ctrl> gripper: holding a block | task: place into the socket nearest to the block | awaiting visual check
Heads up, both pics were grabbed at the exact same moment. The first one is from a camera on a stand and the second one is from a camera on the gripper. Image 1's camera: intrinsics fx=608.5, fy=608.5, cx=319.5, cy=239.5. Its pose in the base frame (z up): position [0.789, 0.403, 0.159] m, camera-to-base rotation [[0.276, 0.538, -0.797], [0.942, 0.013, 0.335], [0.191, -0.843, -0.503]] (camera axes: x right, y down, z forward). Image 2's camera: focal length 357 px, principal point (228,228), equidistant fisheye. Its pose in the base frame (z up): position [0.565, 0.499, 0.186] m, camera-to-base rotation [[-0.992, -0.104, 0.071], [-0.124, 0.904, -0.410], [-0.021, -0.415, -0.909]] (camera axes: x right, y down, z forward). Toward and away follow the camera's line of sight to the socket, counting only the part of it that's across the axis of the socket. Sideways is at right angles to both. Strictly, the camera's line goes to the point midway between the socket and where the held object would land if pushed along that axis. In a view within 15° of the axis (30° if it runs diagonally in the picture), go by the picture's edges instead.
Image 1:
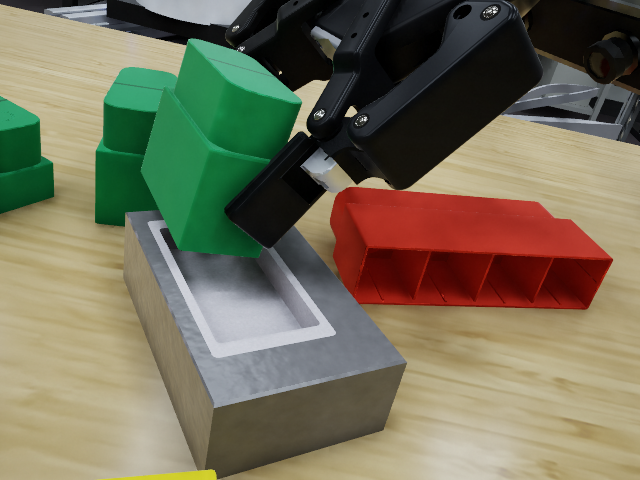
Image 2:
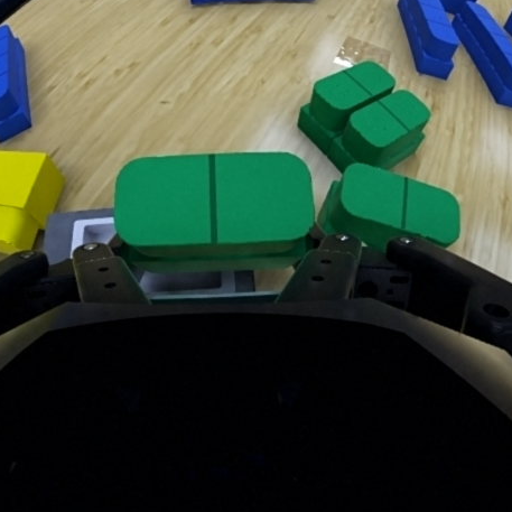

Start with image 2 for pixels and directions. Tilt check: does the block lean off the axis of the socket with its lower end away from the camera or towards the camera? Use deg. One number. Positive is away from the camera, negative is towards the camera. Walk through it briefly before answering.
If it were straight, the block would be seen about 23° from end-on
It's seen about 12° from end-on
Its upper end leans 23 - 12 = 11° towards the camera, so its lower end points away from the camera
So: +11
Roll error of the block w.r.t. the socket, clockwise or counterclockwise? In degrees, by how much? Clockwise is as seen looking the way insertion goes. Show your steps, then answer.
Across its lower end, its midline runs from (149,239) to (287,234)
Matched to the socket, that would run from (149,241) to (287,231)
So it's rolled about 2° clockwise
So: Clockwise, 2 degrees
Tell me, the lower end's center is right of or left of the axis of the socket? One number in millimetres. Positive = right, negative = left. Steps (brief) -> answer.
Lower end at (218,236), socket at (147,254)
Gap along the axis ≈ 6.4 mm
Pushed straight in, it lands at (218,242)
Its miss has a component of 71.6 px right
Scale that way ≈ 2.14 px/mm
Offset = 71.6 / 2.14 = 33.5 mm
So: +33.5
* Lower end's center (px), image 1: (196,211)
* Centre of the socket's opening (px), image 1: (234,273)
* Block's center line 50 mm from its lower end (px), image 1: (235,91)
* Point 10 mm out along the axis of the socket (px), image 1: (237,250)
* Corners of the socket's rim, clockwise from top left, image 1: (158,228), (246,221), (321,324), (217,344)
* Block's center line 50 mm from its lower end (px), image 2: (214,204)
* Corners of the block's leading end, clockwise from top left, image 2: (149,206), (284,201), (289,268), (149,273)
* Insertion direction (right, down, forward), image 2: [0.02, 0.42, 0.91]
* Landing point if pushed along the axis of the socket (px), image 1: (194,225)
